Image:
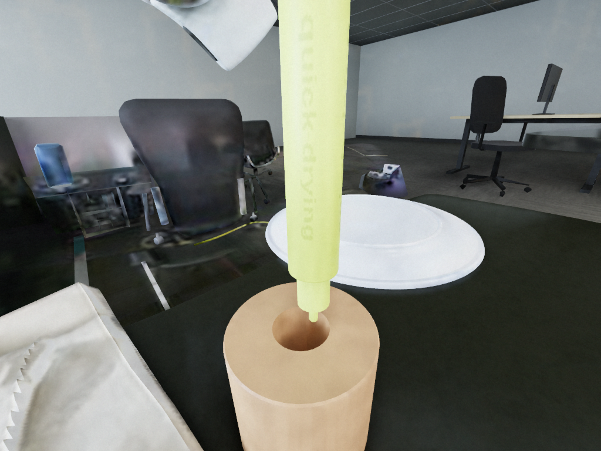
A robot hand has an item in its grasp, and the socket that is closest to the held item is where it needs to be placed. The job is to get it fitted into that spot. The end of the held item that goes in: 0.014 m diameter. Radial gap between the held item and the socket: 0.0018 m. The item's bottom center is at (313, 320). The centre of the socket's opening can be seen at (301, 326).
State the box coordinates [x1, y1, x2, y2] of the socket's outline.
[272, 306, 329, 351]

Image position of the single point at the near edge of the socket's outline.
(300, 351)

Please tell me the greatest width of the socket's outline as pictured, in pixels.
58 px

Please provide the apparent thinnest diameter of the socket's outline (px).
44 px

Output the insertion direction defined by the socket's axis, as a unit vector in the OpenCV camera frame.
[0.03, 0.92, 0.40]

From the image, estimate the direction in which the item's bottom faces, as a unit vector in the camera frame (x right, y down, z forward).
[0.02, 0.93, 0.37]

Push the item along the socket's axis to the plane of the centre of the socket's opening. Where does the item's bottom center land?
(313, 324)

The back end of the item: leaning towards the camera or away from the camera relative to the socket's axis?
Away

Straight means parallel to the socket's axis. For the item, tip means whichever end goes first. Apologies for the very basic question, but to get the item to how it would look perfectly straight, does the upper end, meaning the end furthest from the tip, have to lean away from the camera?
No

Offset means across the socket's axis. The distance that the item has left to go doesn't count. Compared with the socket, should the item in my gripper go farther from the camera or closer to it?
It should go closer to the camera.

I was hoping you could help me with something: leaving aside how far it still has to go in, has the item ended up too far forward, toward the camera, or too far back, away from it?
back

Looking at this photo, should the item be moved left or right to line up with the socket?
It should be moved left.

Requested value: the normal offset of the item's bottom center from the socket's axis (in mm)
4 mm
